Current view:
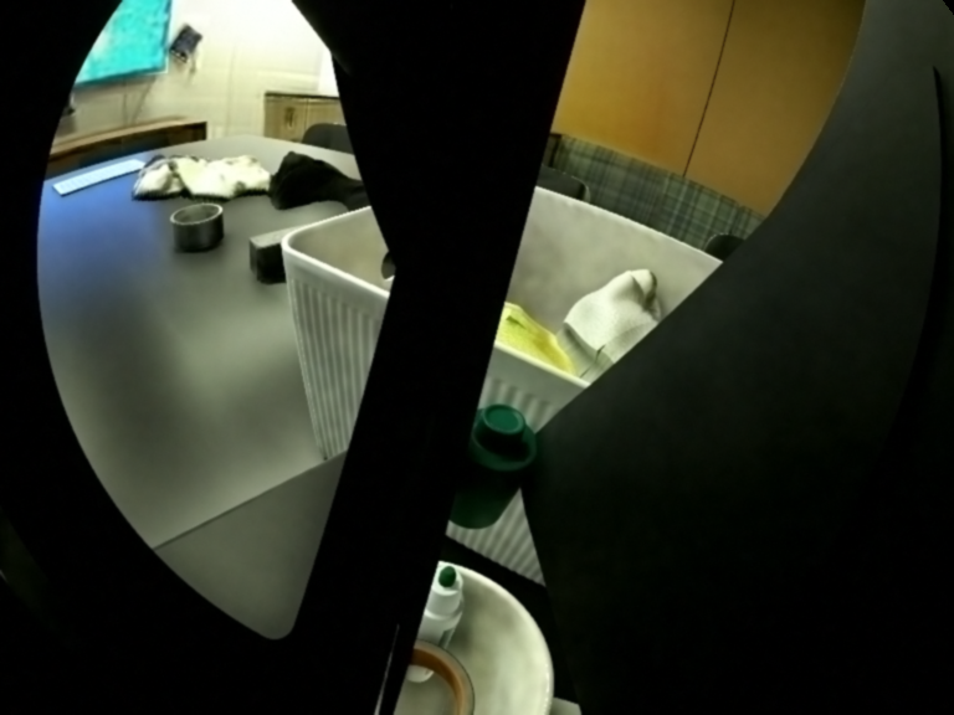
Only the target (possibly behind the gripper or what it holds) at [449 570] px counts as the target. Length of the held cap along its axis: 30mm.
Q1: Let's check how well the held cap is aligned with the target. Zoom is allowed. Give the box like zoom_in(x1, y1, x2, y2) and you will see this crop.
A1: zoom_in(370, 420, 580, 630)
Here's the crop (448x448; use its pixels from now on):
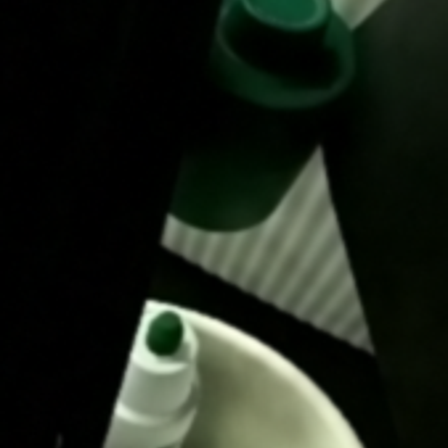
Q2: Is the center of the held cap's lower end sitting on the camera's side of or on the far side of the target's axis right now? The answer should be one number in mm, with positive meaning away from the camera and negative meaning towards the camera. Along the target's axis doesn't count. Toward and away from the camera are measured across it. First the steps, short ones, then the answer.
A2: Bottom at (213, 175), target at (169, 320)
Gap along the axis ≈ 30.1 mm
Pushed straight on, it lands at (173, 283)
Its miss has a component of 36.4 px away from the camera
Scale that way ≈ 6.02 px/mm
Offset = 36.4 / 6.02 = 6.0 mm
=> 6.0
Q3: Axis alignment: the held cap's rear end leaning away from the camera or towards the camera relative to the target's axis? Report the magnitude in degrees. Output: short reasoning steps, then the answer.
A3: Bottom at (213, 175)
20 mm back along its center line: (256, 63)
If it were straight, that would be at (251, 70)
The difference has a component of 8.8 px away from the camera
At about 7.14 px/mm, that's 8.8 / 7.14 = 1.2 mm
Its rear end leans asin(1.2 / 20) = 3° that way, so its bottom points towards the camera
=> away, 3°
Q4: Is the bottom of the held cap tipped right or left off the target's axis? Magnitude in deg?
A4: left, 1°
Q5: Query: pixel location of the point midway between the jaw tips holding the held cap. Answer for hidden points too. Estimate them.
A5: (248, 57)
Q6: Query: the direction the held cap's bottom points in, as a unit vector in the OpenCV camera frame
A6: [-0.23, 0.82, 0.53]
